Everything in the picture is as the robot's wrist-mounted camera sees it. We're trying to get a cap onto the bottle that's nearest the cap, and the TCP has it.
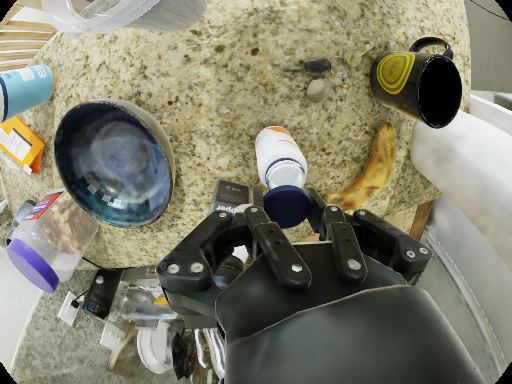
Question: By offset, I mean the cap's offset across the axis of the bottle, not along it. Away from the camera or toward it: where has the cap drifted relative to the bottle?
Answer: Toward it
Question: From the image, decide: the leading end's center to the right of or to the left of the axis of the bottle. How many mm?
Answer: left, 7.2 mm
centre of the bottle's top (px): (287, 182)
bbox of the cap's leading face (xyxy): [260, 184, 309, 223]
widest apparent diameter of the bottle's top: 36 px
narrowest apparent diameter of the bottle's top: 30 px
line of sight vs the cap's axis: 40 deg
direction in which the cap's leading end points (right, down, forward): [-0.04, -0.57, 0.82]
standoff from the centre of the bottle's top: 35.2 mm
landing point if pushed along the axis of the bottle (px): (278, 182)
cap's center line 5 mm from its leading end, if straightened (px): (285, 209)
